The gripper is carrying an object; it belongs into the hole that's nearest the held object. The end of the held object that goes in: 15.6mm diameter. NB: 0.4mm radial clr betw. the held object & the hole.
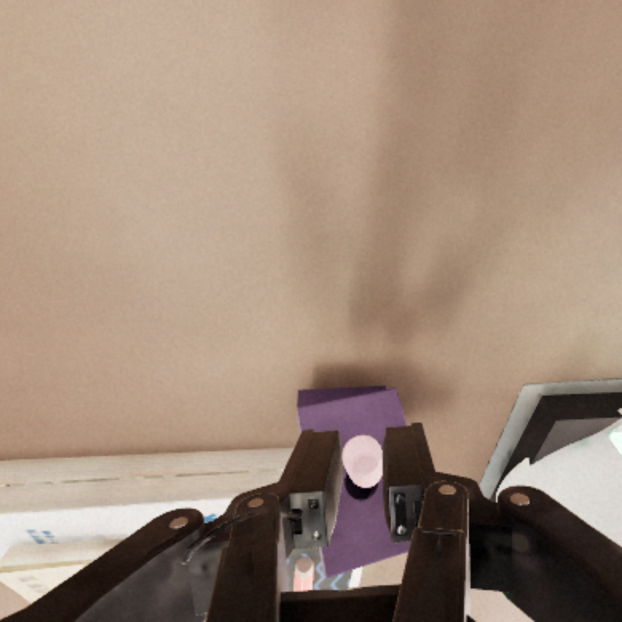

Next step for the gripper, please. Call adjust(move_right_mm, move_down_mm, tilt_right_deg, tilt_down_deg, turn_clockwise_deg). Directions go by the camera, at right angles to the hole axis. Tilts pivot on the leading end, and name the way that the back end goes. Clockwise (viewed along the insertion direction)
adjust(1.0, 3.1, 12, 2, 0)
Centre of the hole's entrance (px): (361, 481)
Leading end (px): (366, 469)
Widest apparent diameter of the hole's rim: 36 px
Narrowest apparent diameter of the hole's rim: 33 px
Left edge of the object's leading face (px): (348, 469)
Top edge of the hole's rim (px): (362, 464)
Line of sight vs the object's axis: 10 degrees
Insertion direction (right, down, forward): [-0.21, 0.44, 0.87]
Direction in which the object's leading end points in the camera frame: [0.00, 0.48, 0.88]

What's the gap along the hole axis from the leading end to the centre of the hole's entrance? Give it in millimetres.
Unclear when looking along the axis: probably 7 to 29 mm. A side view would help.
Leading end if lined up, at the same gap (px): (368, 476)
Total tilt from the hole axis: 12 degrees
